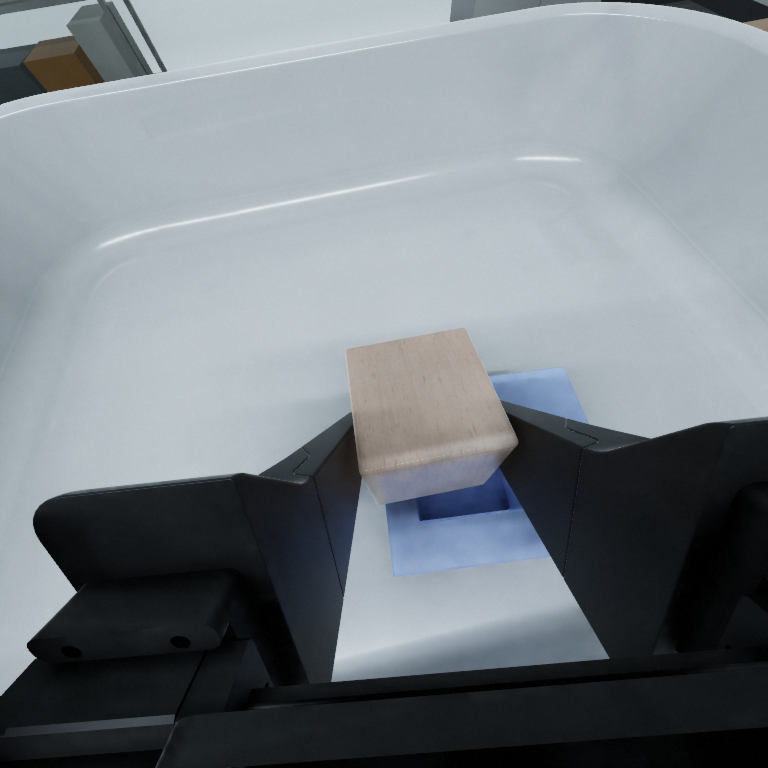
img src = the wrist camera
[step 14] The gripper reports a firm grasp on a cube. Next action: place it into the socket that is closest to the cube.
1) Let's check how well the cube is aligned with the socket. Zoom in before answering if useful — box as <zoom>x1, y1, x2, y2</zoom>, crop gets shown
<zoom>220, 260, 590, 630</zoom>
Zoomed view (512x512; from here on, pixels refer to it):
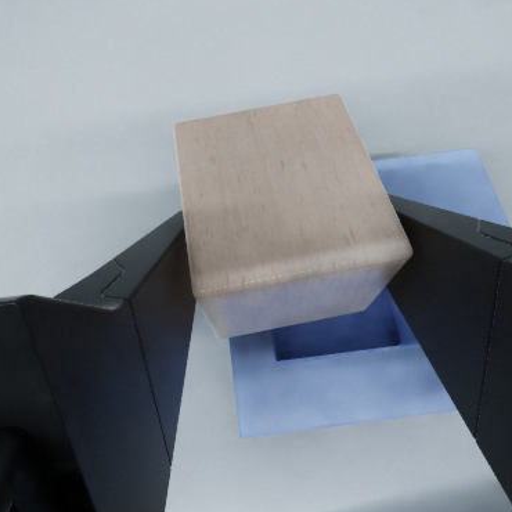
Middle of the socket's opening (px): (335, 273)
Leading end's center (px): (273, 252)
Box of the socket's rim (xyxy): [253, 195, 432, 365]
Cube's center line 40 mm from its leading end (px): (277, 189)
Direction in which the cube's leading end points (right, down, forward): [0.08, 0.55, 0.83]
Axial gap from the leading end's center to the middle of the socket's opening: 12 mm
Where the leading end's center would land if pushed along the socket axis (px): (271, 260)
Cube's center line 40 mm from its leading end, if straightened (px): (282, 214)
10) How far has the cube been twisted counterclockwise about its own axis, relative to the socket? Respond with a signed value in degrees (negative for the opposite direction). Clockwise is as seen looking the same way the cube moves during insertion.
4
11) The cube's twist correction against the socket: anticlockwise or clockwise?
The twist correction is clockwise.
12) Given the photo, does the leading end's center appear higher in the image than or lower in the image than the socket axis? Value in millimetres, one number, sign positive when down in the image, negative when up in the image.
-5
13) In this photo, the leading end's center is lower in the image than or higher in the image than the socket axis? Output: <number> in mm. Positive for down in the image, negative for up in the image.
-5
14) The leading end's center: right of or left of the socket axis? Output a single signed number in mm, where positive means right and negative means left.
-22
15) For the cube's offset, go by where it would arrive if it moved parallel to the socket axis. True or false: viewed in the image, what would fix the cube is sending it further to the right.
True
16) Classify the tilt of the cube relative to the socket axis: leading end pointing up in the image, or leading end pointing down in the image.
Down
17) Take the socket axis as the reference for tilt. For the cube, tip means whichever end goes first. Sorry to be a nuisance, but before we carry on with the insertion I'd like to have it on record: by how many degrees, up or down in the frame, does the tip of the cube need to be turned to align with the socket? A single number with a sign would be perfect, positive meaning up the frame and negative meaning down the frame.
+9°
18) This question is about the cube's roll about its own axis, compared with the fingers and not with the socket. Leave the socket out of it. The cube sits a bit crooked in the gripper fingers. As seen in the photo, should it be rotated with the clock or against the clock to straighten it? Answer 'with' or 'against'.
with
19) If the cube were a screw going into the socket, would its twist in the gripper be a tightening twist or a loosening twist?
It would be a loosening twist of 5 degrees.
